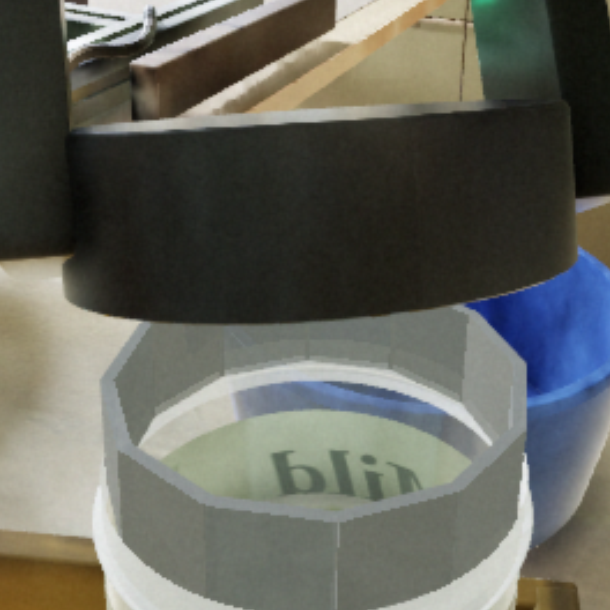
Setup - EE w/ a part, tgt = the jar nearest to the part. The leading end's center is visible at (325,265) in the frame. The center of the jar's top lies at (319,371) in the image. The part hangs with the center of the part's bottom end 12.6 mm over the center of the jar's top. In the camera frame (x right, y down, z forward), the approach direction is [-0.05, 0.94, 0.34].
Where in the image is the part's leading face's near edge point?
(314,324)

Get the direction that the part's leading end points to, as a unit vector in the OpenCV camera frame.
[0.06, 1.00, 0.05]

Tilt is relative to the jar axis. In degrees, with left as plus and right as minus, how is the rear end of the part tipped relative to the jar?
+5°

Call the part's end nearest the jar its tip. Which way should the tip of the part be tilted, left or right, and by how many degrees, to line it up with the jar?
Left, 5 degrees

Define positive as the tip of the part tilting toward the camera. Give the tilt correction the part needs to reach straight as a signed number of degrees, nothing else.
-18

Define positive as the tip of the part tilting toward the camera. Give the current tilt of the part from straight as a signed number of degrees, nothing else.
18
